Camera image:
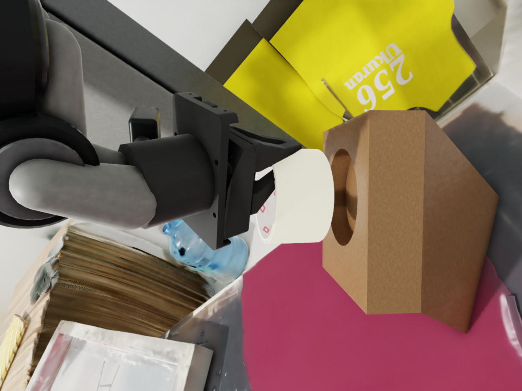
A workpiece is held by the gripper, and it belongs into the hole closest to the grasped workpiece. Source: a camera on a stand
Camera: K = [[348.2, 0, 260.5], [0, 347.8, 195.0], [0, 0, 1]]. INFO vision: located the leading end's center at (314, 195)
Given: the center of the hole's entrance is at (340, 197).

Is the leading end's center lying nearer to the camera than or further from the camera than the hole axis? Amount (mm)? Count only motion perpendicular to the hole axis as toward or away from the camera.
Unclear from this view: probably between 9.0 mm nearer and 4.0 mm further. A closer look or another angle would help.
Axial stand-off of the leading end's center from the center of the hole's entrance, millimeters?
24.6 mm
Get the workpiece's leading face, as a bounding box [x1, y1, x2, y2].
[299, 149, 334, 241]
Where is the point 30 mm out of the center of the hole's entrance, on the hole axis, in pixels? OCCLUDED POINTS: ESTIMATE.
(308, 197)
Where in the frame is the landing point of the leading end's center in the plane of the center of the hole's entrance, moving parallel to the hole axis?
(341, 195)
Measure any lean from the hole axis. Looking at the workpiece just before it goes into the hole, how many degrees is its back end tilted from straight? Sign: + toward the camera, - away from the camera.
+9°
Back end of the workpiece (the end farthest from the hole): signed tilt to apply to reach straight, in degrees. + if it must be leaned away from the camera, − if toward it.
9°
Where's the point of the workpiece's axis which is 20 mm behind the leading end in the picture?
(294, 195)
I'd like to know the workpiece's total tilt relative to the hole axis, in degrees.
9
